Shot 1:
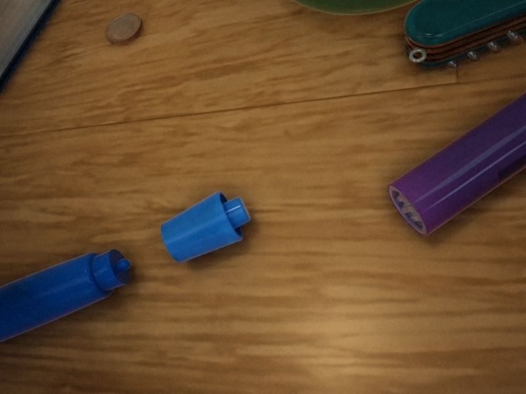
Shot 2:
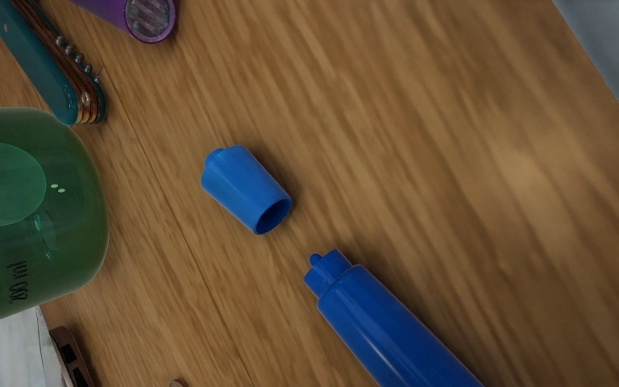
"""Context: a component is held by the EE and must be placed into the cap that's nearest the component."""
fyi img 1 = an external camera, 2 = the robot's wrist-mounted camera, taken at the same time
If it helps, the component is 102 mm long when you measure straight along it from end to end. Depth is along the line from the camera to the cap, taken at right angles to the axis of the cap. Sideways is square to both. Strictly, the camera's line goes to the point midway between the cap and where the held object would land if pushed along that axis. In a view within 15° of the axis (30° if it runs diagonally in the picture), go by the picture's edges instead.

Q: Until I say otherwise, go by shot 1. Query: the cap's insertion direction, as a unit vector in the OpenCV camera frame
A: [0.90, -0.43, -0.08]
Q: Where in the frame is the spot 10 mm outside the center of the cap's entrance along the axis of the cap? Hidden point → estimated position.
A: x=144, y=256
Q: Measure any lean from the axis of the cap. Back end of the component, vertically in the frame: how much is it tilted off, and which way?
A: 3°, up
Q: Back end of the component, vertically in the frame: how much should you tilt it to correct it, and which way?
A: 3°, down
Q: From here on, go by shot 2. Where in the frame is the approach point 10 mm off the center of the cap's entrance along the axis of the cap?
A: x=297, y=240
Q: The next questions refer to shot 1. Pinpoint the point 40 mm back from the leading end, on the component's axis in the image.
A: x=25, y=304
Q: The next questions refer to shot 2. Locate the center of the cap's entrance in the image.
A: x=273, y=216
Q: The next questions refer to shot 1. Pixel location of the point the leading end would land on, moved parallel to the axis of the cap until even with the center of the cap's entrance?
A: x=170, y=242
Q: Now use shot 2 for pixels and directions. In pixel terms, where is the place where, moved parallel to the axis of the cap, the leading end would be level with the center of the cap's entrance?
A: x=272, y=217
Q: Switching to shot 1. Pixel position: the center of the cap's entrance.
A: x=171, y=243
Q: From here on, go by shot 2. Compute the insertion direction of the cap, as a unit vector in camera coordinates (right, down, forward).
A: [-0.69, -0.62, 0.37]
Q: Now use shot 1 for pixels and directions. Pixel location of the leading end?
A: x=129, y=262
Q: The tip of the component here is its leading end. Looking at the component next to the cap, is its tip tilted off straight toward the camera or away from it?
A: Its tip is tilted off toward the camera.
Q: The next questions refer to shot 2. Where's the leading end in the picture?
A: x=311, y=254
